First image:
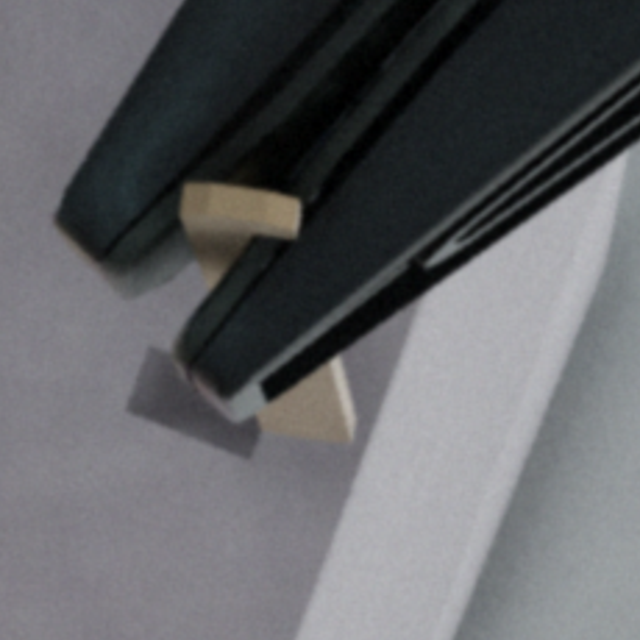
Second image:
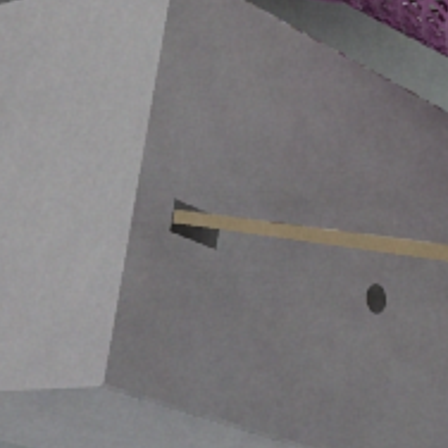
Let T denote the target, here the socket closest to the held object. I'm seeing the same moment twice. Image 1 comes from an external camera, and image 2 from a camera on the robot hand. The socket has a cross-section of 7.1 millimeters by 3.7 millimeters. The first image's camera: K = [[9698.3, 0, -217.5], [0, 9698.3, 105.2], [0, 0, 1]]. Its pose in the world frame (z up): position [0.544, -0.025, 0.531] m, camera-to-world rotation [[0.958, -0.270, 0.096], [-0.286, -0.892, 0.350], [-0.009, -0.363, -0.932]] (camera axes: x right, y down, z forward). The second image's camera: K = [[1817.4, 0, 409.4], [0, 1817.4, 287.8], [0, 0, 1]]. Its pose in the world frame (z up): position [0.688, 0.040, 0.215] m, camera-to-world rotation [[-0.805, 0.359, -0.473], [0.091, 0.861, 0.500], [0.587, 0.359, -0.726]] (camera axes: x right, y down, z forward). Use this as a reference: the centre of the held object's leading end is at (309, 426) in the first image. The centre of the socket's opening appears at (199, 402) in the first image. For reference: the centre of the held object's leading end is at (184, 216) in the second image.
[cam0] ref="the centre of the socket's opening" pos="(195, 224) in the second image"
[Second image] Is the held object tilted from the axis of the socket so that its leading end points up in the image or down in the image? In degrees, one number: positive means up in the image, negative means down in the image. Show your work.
Leading end at (184, 216)
30 mm back along its center line: (366, 241)
If it were straight, that would be at (401, 188)
The difference has a component of 47.5 px down in the image
At about 10.61 px/mm, that's 47.5 / 10.61 = 4.5 mm
Its back end leans asin(4.5 / 30) = 9° that way, so its leading end points up in the image
So: 9
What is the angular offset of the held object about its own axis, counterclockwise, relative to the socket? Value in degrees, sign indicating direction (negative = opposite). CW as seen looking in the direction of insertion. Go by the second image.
13
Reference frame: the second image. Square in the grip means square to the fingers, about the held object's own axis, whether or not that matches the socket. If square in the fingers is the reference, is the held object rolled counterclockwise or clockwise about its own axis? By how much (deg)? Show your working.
Across its leading end, its midline runs from (183, 223) to (185, 210)
Square in the fingers, that would run from (181, 221) to (187, 212)
So it's rolled about 35° counterclockwise
So: Counterclockwise, 35 deg
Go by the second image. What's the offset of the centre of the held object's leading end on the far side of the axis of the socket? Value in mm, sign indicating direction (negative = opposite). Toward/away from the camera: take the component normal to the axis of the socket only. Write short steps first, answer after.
The second image: leading end at (184, 216), socket at (195, 224)
The first image: leading end at (309, 426), socket at (199, 402)
Let g be the gap along the axis, d the offset away from the second image's camera, and s the offset downward in the second image
s ≈ -1.0 mm
In the second image it looks -1.1 mm out along the axis: 0.69 g + 0.72 d = -1.1
In the first image it looks -4.9 mm out along the axis: 0.21 g + 0.93 d - 0.29 s = -4.9
Solving: g = 5.5 mm, d = -6.8 mm
So: -6.8
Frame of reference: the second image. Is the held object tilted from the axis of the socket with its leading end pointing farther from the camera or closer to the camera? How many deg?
Farther, 10 deg
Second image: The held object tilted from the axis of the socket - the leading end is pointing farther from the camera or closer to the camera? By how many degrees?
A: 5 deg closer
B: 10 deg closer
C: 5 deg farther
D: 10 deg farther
D
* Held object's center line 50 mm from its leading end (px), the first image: (280, 337)
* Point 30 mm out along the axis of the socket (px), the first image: (76, 444)
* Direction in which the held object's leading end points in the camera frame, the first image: [0.08, 0.12, 0.99]
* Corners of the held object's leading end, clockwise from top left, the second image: (166, 209), (203, 212), (202, 224), (165, 221)
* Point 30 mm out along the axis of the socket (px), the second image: (402, 198)
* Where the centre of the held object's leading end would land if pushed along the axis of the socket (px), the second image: (148, 221)
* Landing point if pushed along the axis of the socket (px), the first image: (330, 418)
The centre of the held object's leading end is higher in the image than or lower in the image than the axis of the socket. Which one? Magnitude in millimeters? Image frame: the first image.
Lower, 0.7 mm
